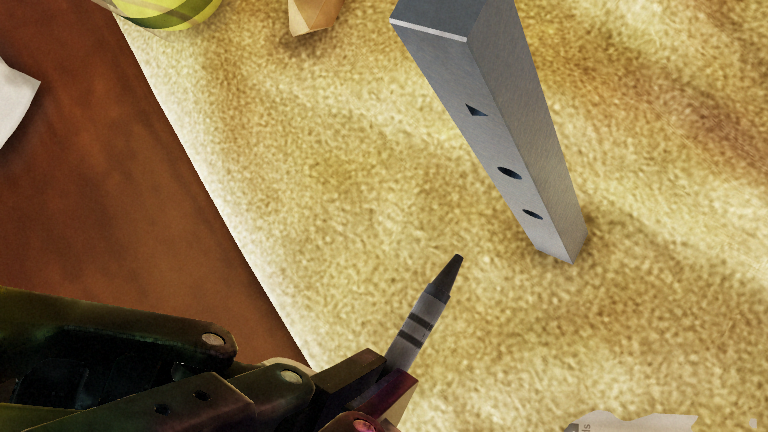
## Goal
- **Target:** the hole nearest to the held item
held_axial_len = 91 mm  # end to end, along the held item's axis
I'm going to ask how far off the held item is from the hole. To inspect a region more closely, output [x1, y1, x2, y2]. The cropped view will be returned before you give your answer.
[340, 120, 630, 410]
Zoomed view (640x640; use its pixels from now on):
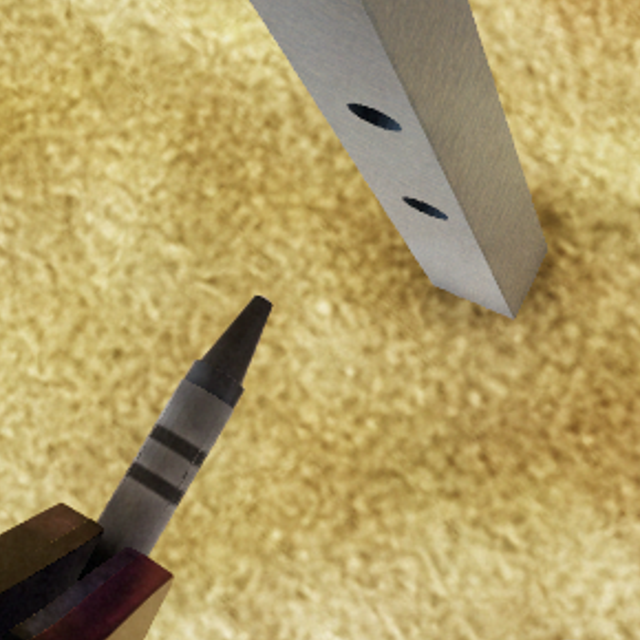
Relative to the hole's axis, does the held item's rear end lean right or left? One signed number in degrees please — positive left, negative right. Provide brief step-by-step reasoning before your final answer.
Leading end at [266, 297]
30 mm back along its center line: [148, 495]
If it were straight, that would be at [162, 503]
The difference has a component of 16.6 px left
At about 7.84 px/mm, that's 16.6 / 7.84 = 2.1 mm
Its rear end leans asin(2.1 / 30) = 4° that way, so its leading end points right
Answer: 4
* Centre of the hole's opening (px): [374, 117]
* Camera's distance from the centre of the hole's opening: 18.2 cm
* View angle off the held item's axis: 80 degrees
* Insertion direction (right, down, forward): [0.46, -0.88, 0.10]
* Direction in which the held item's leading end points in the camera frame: [0.52, -0.84, 0.16]
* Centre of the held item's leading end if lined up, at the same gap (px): [281, 303]
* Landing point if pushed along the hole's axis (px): [358, 112]
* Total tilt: 6 degrees
